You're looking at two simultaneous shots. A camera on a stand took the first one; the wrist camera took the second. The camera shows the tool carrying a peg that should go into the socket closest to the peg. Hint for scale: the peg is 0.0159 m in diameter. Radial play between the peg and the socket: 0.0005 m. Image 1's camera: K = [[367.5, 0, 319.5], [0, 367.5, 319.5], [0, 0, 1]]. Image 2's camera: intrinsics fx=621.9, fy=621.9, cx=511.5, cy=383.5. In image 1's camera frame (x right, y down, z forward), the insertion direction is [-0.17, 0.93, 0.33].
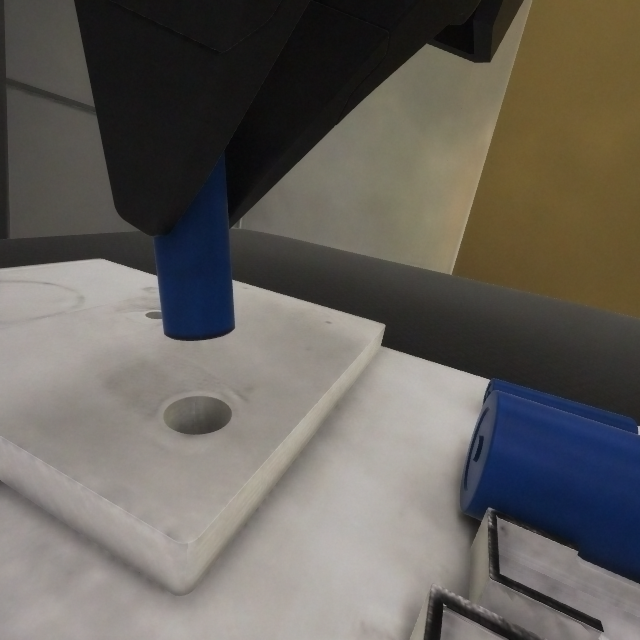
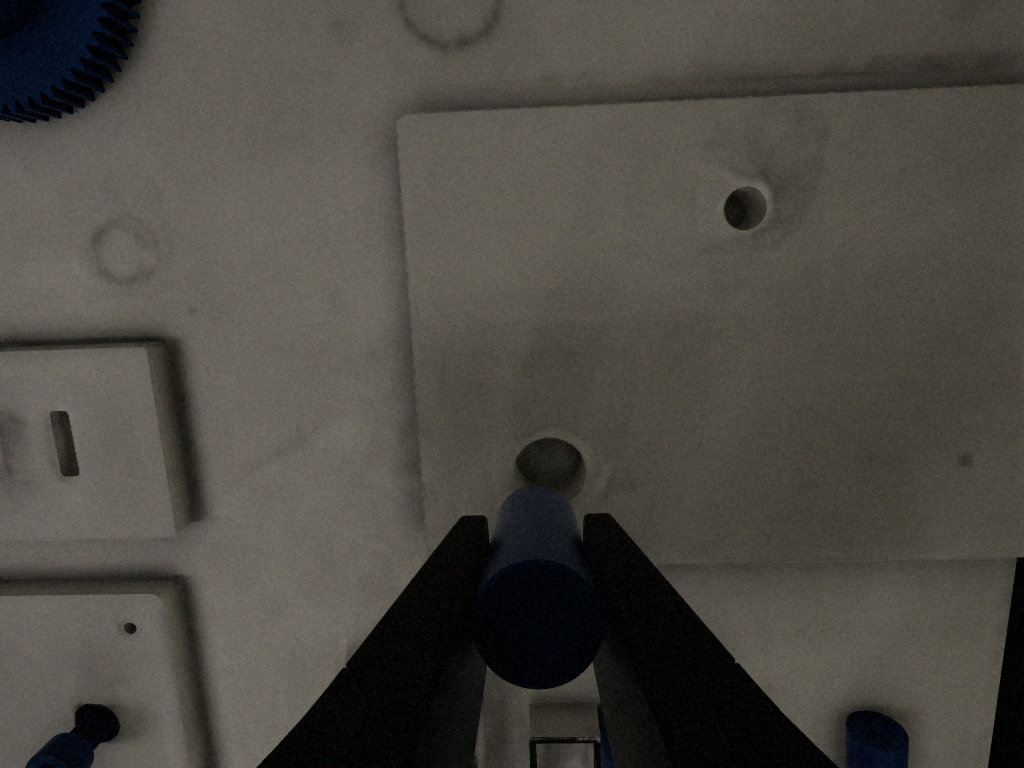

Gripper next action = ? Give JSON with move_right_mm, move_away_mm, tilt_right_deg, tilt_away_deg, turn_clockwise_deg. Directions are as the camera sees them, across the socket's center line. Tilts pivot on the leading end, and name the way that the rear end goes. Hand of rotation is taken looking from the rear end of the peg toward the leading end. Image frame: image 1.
{"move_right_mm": 0.8, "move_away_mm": 3.5, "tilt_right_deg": 8, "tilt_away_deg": -7, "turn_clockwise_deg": 0}
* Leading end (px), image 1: (200,330)
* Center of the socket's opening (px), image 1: (198,413)
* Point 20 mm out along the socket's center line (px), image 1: (203,345)
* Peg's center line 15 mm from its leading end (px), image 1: (194,266)
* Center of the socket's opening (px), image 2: (549,472)
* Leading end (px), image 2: (536,524)
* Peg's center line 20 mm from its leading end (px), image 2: (536,554)
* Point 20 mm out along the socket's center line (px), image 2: (552,506)
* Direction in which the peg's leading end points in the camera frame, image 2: [0.04, -0.02, 1.00]
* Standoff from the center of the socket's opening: 25.3 mm
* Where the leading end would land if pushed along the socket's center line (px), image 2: (536,479)
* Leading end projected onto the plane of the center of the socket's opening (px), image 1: (194,421)
